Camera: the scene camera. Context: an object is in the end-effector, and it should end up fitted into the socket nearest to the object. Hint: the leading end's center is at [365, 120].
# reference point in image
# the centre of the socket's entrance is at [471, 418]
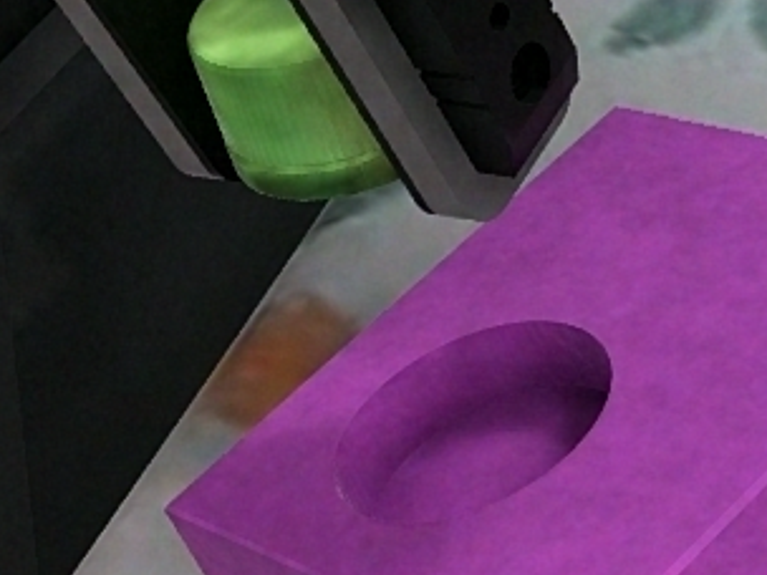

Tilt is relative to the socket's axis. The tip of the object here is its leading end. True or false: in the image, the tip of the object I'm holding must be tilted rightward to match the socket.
True
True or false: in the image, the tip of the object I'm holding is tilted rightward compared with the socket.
False
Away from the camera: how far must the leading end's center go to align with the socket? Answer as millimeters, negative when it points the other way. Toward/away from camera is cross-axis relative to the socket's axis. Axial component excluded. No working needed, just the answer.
-12.2
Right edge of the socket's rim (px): [605, 349]
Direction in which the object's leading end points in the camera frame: [0.28, 0.78, 0.56]
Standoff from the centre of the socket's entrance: 33.1 mm
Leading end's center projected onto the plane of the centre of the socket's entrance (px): [482, 348]
